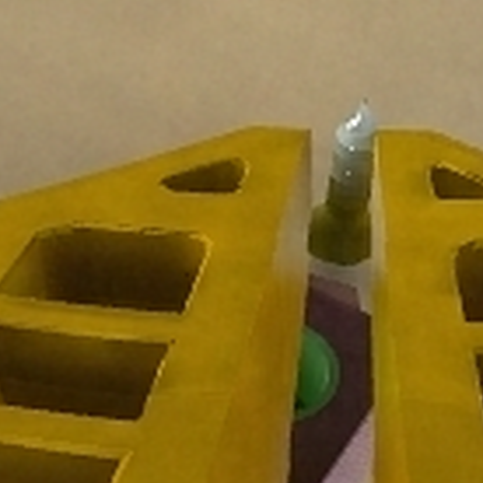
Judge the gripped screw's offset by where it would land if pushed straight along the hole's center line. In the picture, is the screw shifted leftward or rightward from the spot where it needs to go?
It's shifted rightward.
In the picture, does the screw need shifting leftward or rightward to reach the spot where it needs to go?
It needs shifting leftward.
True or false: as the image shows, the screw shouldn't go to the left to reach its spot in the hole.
False
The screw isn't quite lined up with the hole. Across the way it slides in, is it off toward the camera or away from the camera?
away
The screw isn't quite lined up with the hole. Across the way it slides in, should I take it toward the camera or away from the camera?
toward
